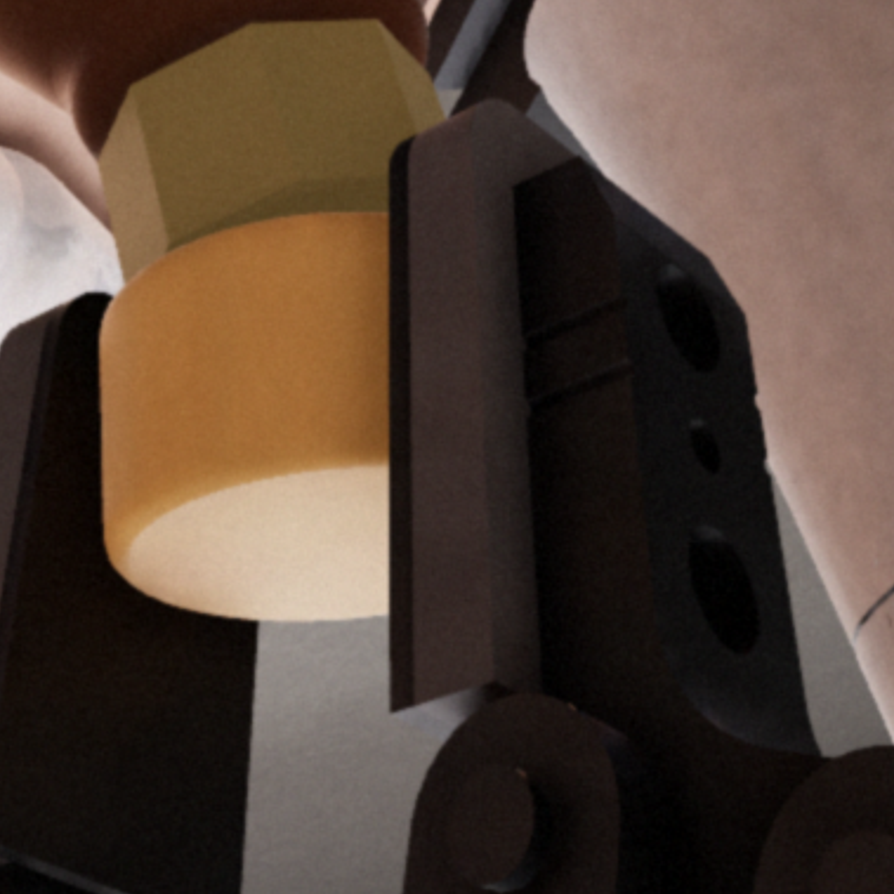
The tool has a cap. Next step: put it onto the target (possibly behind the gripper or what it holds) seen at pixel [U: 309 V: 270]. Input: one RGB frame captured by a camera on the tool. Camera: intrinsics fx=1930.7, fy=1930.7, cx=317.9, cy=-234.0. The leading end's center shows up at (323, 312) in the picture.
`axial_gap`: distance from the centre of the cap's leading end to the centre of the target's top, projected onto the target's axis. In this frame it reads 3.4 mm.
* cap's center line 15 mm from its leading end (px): (339, 529)
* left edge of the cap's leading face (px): (104, 338)
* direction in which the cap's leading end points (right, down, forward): [-0.07, -0.75, 0.66]
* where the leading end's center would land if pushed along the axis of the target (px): (310, 268)
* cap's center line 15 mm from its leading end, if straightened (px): (384, 520)
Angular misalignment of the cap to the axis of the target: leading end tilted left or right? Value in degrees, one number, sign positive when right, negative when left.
11
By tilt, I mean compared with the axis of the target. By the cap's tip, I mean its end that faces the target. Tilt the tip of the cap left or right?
Left
